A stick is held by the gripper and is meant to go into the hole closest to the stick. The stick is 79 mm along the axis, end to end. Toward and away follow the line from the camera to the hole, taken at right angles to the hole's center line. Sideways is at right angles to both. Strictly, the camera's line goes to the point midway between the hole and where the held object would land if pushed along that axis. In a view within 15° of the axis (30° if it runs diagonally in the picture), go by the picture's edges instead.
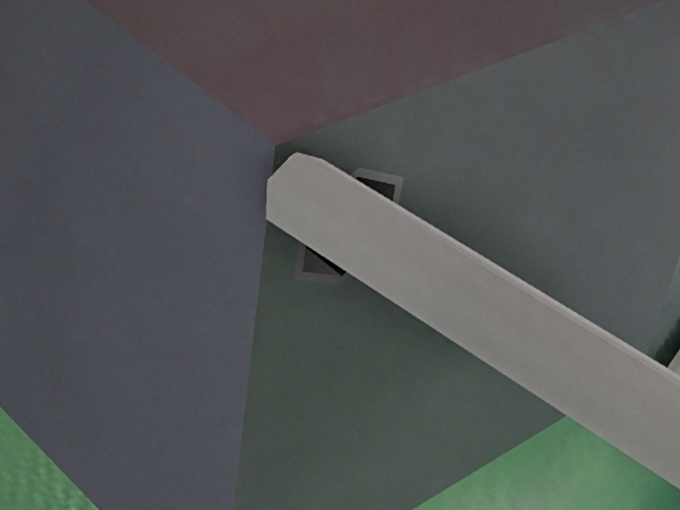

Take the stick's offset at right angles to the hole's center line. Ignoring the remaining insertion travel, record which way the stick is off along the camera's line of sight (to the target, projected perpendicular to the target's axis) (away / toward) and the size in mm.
Toward, 9 mm
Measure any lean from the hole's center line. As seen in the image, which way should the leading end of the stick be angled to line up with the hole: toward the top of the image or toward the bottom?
top
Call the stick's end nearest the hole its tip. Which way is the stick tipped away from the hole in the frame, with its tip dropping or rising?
dropping
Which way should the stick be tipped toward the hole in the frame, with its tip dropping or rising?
rising
